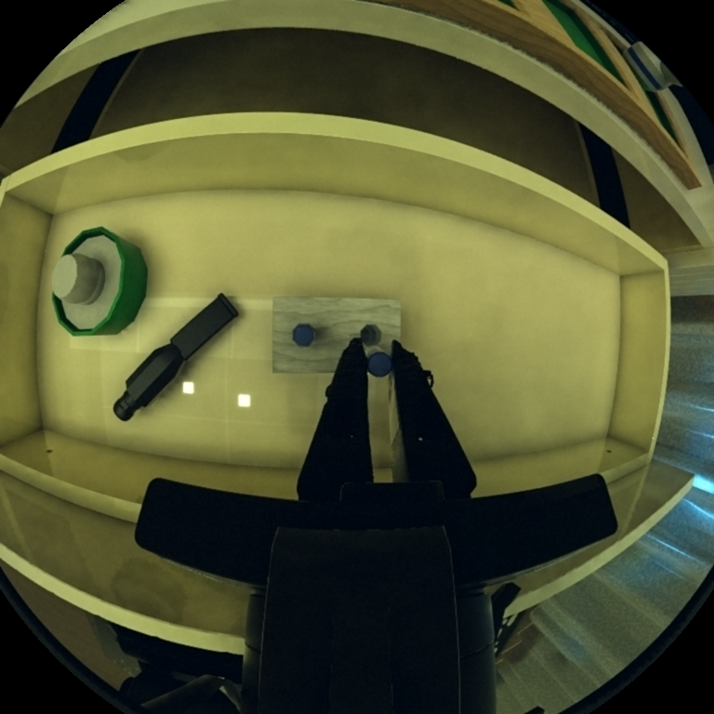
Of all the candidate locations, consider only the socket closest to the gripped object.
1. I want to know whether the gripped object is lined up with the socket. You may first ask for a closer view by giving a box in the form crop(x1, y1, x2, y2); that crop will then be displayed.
crop(320, 290, 420, 390)
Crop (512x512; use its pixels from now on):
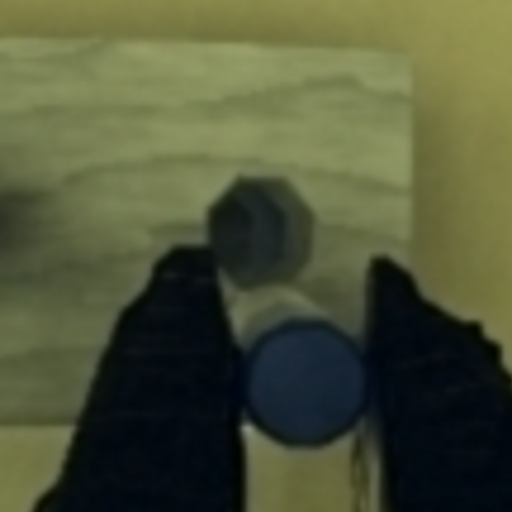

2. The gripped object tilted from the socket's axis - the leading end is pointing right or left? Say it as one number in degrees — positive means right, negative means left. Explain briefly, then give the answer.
Leading end at [271, 332]
30 mm back along its center line: [292, 363]
If it were straight, that would be at [361, 360]
The difference has a component of 67.4 px left
At about 12.98 px/mm, that's 67.4 / 12.98 = 5.2 mm
Its back end leans asin(5.2 / 30) = 10° that way, so its leading end points right
Final answer: +10

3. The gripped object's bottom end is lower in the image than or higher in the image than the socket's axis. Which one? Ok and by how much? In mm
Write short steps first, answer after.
Leading end at [271, 332], socket at [261, 234]
Gap along the axis ≈ 1.1 mm
Pushed straight in, it lands at [268, 331]
Its miss has a component of 97.6 px down in the image
Scale that way ≈ 10.67 px/mm
Offset = 97.6 / 10.67 = 9.1 mm
Final answer: 9.1 mm lower

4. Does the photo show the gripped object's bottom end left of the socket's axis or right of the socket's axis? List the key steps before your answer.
Leading end at [271, 332], socket at [261, 234]
Gap along the axis ≈ 1.1 mm
Pushed straight in, it lands at [268, 331]
Its miss has a component of 7.6 px right
Scale that way ≈ 10.32 px/mm
Offset = 7.6 / 10.32 = 0.7 mm
Final answer: right

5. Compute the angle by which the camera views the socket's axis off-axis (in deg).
13

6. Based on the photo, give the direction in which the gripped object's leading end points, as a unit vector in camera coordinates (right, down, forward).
[0.00, -0.08, 1.00]
